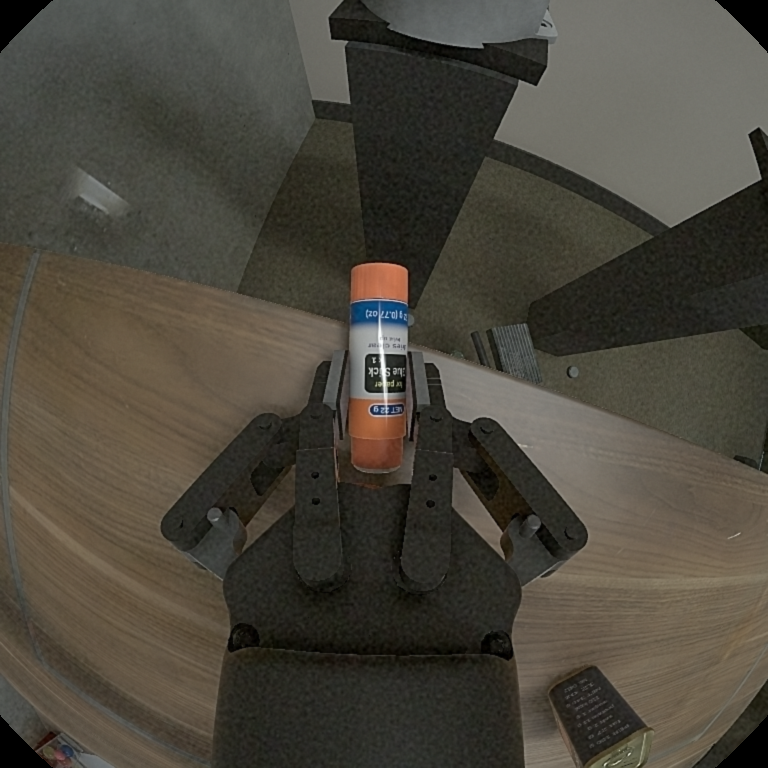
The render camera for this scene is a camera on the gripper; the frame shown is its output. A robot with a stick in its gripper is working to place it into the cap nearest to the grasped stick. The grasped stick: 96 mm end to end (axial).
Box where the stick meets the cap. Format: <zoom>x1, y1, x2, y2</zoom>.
<zoom>240, 320, 500, 580</zoom>
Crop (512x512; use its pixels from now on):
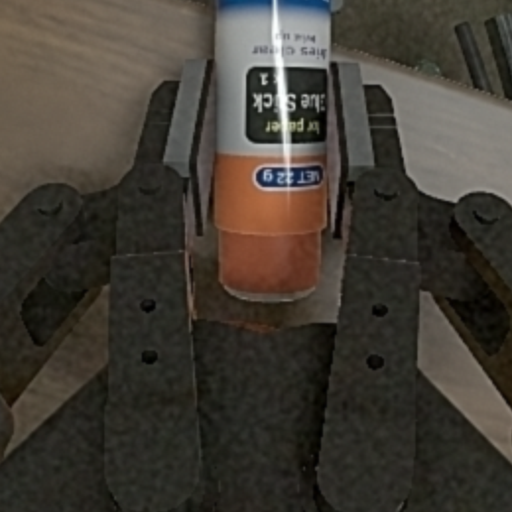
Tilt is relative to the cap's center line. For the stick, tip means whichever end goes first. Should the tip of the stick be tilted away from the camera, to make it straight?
No
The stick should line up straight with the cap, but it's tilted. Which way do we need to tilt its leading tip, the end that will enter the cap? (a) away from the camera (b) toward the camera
b
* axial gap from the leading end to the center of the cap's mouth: 13.4 mm
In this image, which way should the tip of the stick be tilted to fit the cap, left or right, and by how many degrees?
Left, 11 degrees
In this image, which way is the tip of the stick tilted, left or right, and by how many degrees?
Right, 11 degrees
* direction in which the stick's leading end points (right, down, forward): [-0.01, 1.00, 0.05]
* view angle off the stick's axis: 73°
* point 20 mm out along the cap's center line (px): (276, 264)
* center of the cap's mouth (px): (259, 339)
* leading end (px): (269, 289)
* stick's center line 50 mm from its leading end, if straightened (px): (312, 92)
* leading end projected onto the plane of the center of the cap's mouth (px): (258, 339)
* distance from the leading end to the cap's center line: 0.4 mm
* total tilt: 12°
